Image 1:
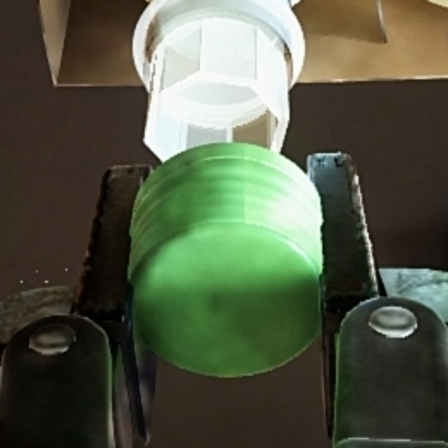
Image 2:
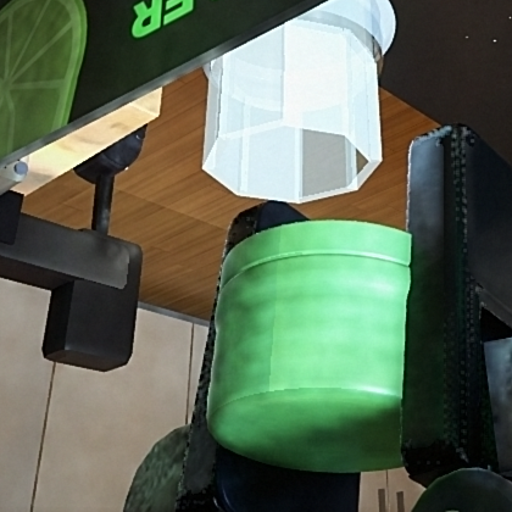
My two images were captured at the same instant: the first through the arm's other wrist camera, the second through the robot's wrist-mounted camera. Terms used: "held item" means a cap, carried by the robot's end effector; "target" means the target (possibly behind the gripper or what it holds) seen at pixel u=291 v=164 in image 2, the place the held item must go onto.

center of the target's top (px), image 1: [215, 129]
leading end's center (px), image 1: [228, 221]
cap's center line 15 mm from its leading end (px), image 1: [227, 294]
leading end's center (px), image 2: [338, 277]
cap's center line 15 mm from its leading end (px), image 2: [332, 415]
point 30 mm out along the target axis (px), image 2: [289, 442]
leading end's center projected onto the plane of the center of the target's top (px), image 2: [335, 178]
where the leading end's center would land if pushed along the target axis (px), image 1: [228, 163]
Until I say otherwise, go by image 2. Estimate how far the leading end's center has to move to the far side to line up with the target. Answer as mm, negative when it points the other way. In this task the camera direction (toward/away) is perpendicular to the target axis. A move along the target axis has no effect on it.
-3.9
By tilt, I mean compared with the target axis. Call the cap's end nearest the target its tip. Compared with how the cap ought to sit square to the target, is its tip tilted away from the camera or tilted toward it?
Away from the camera
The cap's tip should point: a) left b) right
a
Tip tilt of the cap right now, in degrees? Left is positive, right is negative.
-4°
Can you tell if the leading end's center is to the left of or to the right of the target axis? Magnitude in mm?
right, 5.2 mm
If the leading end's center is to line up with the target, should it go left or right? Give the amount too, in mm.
left, 5.2 mm
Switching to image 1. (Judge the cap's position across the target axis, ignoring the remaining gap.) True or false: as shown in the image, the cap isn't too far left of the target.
True
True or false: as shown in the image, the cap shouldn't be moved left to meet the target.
False
